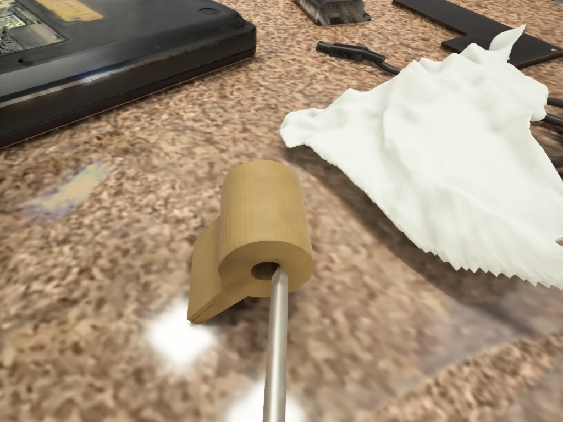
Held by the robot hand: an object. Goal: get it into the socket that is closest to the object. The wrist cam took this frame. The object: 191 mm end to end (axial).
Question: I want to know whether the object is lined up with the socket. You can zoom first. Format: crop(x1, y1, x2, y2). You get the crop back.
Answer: crop(200, 210, 350, 360)
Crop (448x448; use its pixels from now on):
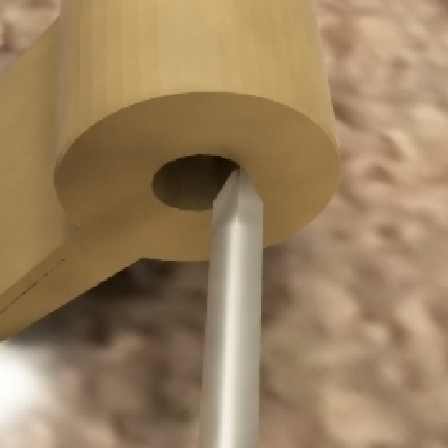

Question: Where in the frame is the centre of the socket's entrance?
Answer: (199, 183)

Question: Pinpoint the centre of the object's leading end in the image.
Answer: (239, 171)

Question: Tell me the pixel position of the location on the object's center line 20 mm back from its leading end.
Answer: (233, 326)

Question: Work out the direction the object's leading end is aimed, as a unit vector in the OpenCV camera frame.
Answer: [0.02, -0.60, 0.80]

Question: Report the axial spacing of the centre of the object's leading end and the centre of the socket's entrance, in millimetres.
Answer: 1.5

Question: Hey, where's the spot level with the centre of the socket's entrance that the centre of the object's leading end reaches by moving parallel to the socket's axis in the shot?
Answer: (238, 160)

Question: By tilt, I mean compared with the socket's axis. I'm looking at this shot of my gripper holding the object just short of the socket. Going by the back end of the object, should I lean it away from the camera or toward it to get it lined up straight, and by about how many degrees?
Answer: Away from the camera, 9°

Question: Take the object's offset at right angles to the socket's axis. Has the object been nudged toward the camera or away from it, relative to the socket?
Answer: Toward it

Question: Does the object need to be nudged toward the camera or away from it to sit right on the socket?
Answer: Away from it
